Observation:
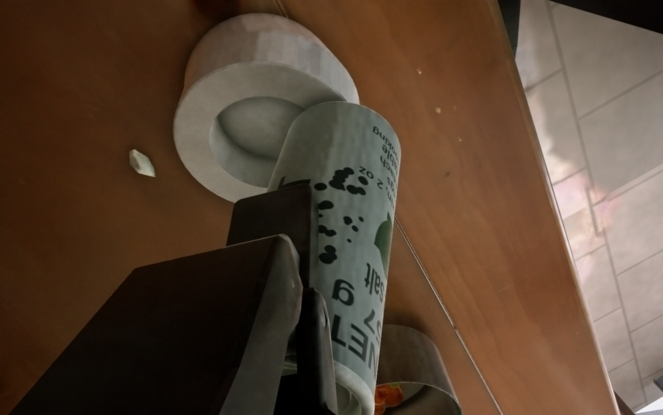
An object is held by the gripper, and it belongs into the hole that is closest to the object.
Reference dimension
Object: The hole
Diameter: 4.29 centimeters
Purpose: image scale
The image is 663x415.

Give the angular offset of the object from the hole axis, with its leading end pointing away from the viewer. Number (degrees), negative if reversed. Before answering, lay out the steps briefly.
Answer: If it were straight, the object would be seen about 39° from end-on
It's seen about 39° from end-on
Its rear end leans 39 - 39 = 0°
Final answer: 0
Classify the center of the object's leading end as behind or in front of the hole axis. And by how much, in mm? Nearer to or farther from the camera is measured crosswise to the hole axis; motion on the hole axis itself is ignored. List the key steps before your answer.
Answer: Leading end at (343, 148), hole at (268, 145)
Gap along the axis ≈ 4.6 mm
Pushed straight in, it lands at (343, 140)
Its miss has a component of 9.9 px toward the viewer
Scale that way ≈ 2.15 px/mm
Offset = 9.9 / 2.15 = 4.6 mm
Final answer: 4.6 mm in front
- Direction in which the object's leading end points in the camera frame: [0.16, -0.69, 0.71]
